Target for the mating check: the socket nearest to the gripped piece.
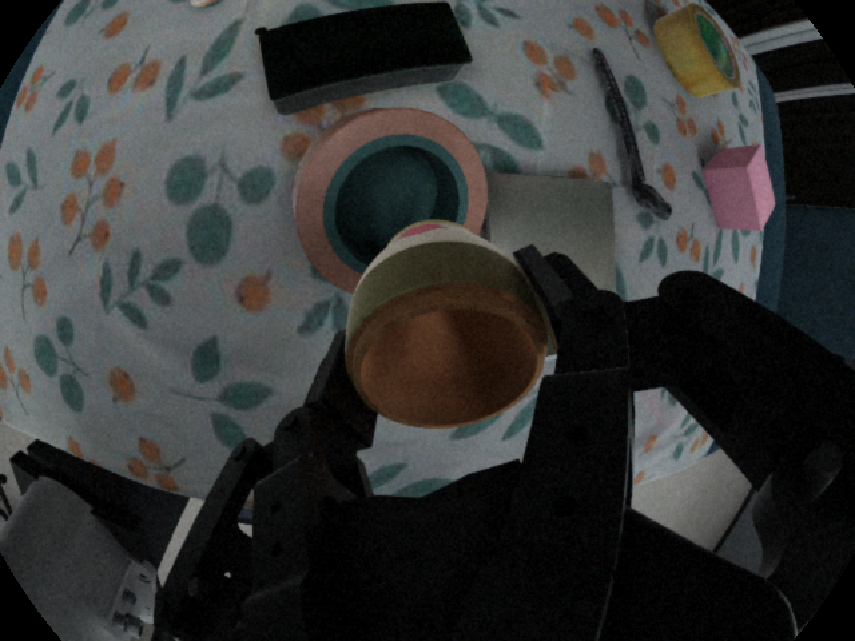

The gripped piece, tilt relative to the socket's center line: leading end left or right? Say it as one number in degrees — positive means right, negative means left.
20

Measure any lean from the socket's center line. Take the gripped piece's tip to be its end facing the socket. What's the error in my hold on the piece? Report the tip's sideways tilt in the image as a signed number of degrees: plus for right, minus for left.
20°

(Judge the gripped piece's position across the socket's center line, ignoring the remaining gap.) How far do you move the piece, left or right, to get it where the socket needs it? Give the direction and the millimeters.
2.5 mm left

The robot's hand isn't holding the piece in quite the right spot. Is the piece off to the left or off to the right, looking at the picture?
It's off to the right.

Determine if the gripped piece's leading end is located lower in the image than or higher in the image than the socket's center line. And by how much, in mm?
lower, 14.1 mm

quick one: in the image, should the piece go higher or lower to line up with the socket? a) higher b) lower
a

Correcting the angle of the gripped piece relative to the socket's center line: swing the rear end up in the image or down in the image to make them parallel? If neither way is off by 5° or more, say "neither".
neither

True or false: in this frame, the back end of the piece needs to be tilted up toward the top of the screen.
True

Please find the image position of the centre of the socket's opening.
(400, 210)

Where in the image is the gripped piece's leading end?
(433, 266)

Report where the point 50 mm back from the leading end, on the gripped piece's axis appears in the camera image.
(448, 363)

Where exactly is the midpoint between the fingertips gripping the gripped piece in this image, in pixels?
(442, 317)

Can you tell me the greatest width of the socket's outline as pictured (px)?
131 px

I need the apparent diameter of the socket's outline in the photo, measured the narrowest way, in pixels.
116 px

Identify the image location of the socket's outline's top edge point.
(398, 145)

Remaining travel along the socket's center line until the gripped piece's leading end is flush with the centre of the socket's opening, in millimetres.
29.7 mm

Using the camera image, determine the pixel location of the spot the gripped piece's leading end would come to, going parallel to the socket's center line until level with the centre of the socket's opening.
(406, 238)
